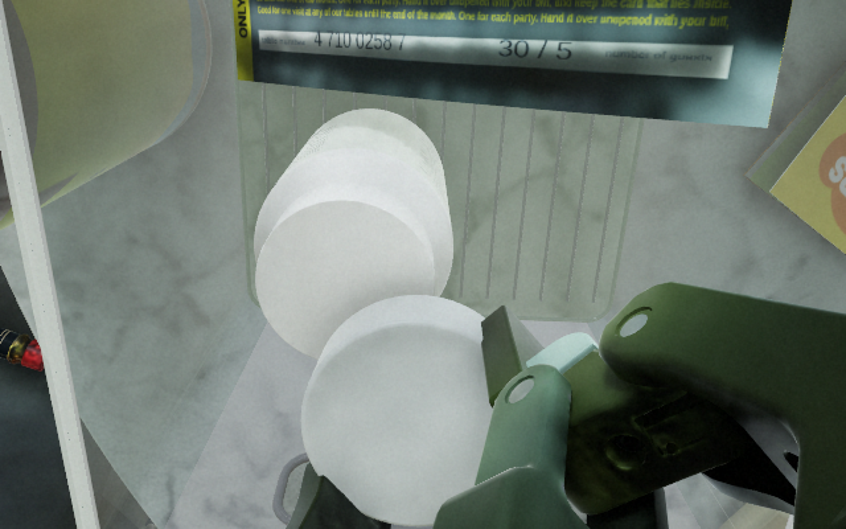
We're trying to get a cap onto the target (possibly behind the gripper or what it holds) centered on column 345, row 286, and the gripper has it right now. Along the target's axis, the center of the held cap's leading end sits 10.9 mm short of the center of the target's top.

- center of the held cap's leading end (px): [417, 394]
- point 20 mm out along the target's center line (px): [335, 328]
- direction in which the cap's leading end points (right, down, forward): [0.03, -0.27, 0.96]
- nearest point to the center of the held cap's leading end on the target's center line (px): [340, 308]
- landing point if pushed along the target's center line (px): [417, 368]
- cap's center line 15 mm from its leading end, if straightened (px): [417, 435]
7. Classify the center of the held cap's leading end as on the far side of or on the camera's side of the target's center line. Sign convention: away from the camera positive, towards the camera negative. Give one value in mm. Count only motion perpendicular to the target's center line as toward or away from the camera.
19.5
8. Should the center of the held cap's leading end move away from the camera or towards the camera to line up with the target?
towards
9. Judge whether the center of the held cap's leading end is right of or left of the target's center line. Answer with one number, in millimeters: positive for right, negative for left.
18.7
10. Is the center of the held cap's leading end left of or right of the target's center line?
right
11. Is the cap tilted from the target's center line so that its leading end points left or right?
right
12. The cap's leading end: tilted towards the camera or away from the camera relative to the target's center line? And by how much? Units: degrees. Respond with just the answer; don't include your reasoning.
away, 6°
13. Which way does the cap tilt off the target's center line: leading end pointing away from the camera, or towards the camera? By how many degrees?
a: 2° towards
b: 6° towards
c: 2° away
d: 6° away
d
